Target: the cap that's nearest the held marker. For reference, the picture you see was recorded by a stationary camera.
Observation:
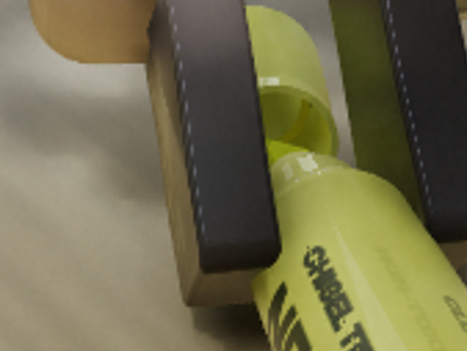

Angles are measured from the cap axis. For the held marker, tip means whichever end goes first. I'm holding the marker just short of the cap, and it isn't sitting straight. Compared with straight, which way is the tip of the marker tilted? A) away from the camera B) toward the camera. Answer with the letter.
B
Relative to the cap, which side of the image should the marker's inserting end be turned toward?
Right
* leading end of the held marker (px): (273, 150)
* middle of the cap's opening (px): (273, 147)
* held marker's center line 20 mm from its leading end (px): (317, 238)
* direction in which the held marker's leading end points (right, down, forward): [-0.17, -0.32, 0.93]
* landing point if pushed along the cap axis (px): (272, 146)
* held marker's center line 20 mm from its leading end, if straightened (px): (304, 237)
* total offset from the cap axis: 0.1 mm
